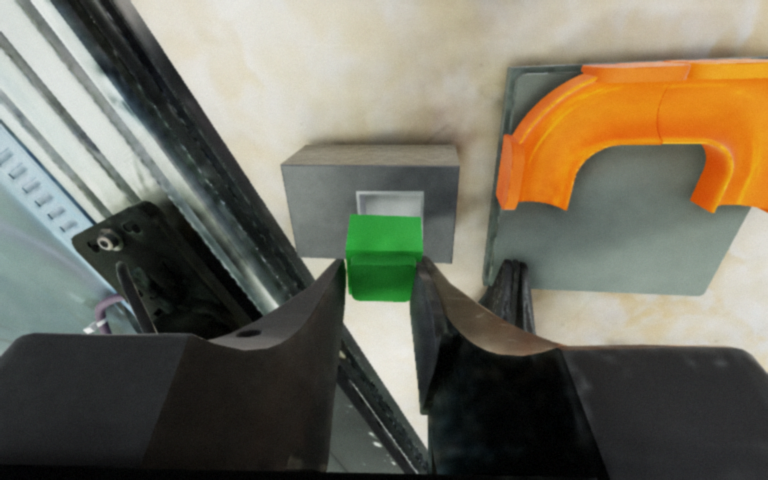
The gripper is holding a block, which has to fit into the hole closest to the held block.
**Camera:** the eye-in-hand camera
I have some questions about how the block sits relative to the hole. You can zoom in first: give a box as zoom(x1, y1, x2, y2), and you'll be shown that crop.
zoom(290, 130, 470, 310)
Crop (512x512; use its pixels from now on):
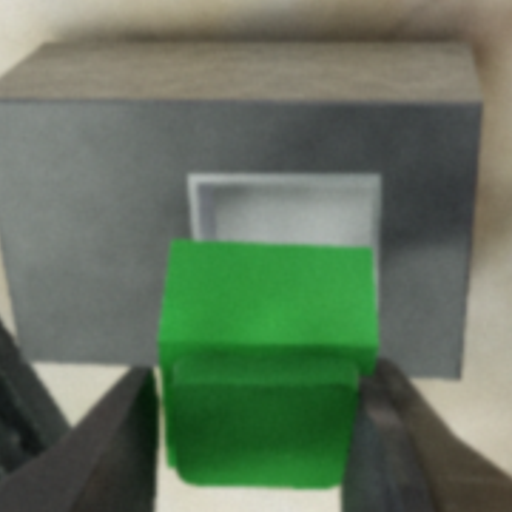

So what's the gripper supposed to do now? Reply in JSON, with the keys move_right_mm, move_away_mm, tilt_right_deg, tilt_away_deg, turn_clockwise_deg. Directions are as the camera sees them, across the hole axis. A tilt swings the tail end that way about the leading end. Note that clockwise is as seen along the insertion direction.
{"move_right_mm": 1.1, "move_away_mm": 3.8, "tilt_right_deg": -10, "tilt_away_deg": -17, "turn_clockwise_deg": -6}

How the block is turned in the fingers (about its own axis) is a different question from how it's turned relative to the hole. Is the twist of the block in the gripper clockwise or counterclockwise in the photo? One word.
clockwise

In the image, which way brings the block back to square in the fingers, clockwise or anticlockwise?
anticlockwise

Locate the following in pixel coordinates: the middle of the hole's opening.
[285, 266]

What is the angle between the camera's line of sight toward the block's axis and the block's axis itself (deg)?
48°

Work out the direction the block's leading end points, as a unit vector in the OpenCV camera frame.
[0.01, -0.75, 0.66]

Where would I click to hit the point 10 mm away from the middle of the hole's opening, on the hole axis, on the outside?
[279, 292]

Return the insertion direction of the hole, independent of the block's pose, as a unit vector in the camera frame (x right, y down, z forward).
[0.13, -0.49, 0.86]

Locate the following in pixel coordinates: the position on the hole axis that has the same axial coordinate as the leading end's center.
[269, 332]

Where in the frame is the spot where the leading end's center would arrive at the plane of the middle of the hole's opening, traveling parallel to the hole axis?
[284, 246]

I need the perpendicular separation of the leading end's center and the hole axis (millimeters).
3.9 mm
